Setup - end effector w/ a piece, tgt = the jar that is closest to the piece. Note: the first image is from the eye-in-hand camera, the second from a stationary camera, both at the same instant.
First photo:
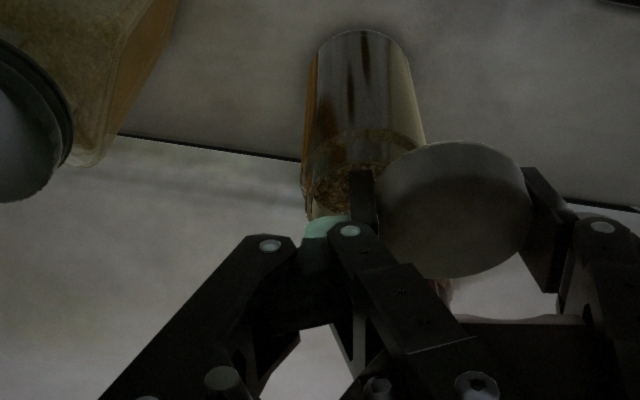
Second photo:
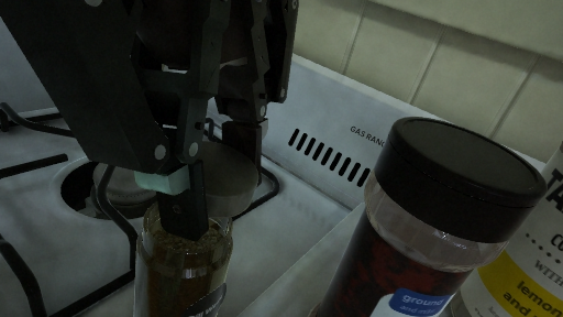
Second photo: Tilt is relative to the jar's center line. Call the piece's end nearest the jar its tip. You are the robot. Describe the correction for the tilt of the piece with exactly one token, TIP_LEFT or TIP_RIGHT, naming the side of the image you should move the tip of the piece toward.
TIP_RIGHT

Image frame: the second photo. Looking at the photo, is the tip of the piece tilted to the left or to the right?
To the left.

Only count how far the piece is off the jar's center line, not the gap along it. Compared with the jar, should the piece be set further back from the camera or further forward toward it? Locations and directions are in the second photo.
Further forward

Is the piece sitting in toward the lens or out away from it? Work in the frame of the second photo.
out

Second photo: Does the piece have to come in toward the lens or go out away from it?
in

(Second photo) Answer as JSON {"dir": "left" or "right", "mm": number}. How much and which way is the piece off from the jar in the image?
{"dir": "right", "mm": 6.6}

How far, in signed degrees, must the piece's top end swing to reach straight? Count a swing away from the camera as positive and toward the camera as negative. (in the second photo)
+2.0°
